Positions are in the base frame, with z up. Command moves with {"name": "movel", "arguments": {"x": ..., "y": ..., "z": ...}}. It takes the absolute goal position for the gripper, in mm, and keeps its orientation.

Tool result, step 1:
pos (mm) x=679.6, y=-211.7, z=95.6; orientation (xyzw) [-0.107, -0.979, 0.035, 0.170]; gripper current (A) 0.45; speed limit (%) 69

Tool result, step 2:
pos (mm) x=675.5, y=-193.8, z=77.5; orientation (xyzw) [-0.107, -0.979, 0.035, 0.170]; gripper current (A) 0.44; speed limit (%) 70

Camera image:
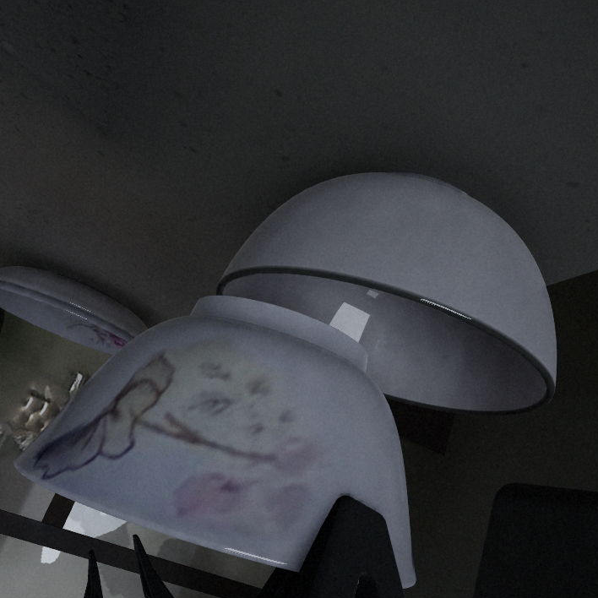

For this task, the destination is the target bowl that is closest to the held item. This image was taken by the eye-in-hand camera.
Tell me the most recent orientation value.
[-0.107, -0.979, 0.035, 0.170]

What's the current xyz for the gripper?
x=675.5, y=-193.8, z=77.5

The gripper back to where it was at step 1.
{"name": "movel", "arguments": {"x": 679.6, "y": -211.7, "z": 95.6}}
